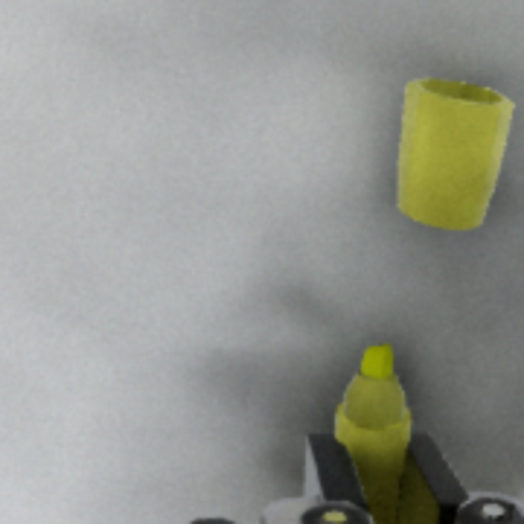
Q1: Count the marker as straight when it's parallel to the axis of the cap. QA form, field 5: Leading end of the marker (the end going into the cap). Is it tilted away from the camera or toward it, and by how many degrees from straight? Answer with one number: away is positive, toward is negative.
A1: 9.4°
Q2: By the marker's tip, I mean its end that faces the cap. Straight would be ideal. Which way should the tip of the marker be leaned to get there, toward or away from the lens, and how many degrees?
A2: Toward the lens, 9.4°
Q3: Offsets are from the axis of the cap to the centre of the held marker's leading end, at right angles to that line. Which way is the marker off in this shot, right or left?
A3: It's off to the left.
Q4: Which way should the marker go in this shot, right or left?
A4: It should go right.
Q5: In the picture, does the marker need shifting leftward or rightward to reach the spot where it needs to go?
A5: It needs shifting rightward.
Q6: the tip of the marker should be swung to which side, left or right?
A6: right
